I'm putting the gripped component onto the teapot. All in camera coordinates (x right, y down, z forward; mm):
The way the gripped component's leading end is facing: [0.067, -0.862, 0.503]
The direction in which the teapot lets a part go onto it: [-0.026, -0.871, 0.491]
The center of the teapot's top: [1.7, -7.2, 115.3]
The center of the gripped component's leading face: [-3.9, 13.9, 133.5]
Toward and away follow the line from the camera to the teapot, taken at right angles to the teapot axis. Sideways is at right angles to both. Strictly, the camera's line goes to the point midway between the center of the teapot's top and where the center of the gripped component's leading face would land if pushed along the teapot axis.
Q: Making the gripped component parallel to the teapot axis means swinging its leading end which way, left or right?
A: Left
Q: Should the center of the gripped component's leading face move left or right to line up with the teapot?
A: Right
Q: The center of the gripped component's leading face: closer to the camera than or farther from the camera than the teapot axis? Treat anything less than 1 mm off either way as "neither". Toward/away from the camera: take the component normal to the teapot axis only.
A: Farther
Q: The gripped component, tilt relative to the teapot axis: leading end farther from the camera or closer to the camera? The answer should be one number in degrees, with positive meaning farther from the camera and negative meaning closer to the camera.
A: +1
